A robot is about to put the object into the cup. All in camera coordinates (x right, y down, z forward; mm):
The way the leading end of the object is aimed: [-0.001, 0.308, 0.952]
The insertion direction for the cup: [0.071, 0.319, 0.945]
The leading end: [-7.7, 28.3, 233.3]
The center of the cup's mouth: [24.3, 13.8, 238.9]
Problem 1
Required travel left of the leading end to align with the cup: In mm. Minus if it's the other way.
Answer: -31.9
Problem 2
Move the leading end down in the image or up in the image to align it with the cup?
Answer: up
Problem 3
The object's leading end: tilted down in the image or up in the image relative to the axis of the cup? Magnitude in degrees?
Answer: 1° up
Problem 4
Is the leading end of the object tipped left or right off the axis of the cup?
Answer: left
